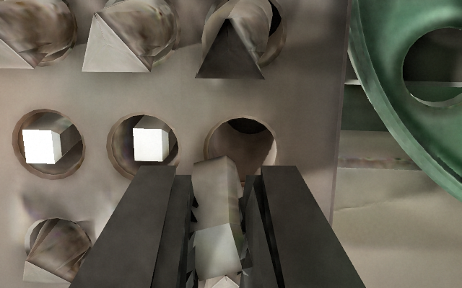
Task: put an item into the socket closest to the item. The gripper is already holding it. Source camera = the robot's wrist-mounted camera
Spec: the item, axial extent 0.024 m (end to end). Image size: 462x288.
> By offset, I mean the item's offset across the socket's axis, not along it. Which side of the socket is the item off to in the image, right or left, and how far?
Left, 3 mm
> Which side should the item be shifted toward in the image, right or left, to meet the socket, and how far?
Right, 3 mm
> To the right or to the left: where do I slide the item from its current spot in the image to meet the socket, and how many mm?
To the right, 3 mm
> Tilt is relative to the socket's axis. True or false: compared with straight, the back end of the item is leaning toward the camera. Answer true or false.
true
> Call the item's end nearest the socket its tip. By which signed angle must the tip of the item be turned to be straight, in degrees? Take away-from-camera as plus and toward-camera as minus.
-3°
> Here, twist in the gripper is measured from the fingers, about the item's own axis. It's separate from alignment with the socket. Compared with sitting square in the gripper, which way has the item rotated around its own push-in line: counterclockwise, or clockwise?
It has rotated counterclockwise, by 15 degrees.
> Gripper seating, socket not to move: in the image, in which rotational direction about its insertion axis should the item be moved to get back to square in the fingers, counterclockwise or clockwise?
Clockwise
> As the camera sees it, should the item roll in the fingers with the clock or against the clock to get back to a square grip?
with the clock
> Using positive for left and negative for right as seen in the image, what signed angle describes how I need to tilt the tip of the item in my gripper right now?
-5°
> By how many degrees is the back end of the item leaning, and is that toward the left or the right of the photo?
5°, toward the right.
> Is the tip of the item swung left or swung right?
It's swung left.
